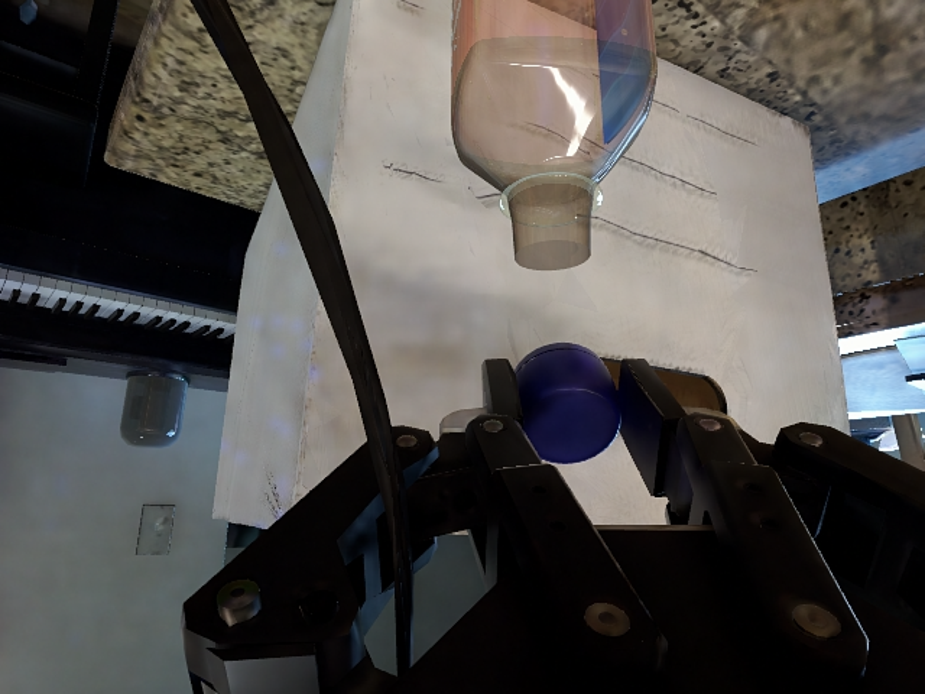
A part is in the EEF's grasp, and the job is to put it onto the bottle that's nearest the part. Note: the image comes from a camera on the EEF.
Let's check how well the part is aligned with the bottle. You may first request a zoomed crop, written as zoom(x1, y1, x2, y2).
zoom(390, 190, 670, 470)
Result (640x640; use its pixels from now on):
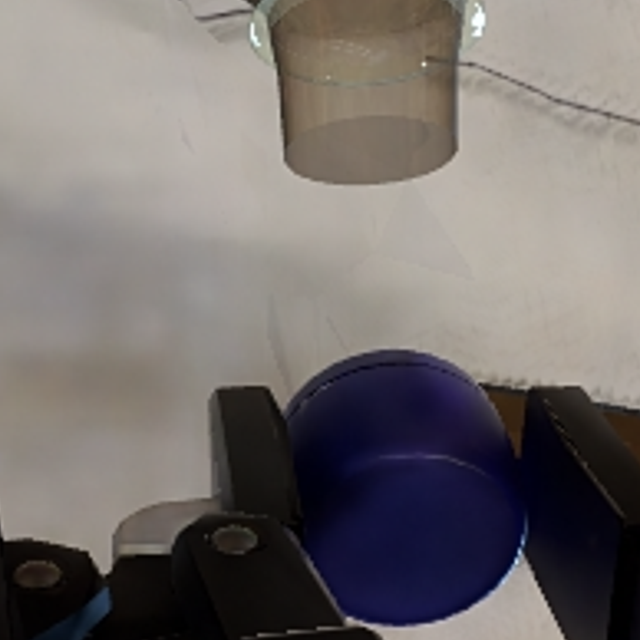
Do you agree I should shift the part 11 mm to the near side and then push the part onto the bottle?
No. Swing the part's back end 6.7° left and 43.0° to the far side, pivoting on its leading end. Then make that move, and guide it straight on.
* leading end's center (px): (384, 441)
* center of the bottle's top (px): (369, 153)
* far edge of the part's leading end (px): (399, 527)
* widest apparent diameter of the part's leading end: 224 px
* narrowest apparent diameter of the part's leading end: 181 px
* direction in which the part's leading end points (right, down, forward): [0.00, -0.52, 0.86]
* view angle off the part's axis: 35.7°
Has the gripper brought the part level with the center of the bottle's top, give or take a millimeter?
no
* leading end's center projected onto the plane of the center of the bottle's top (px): (374, 185)
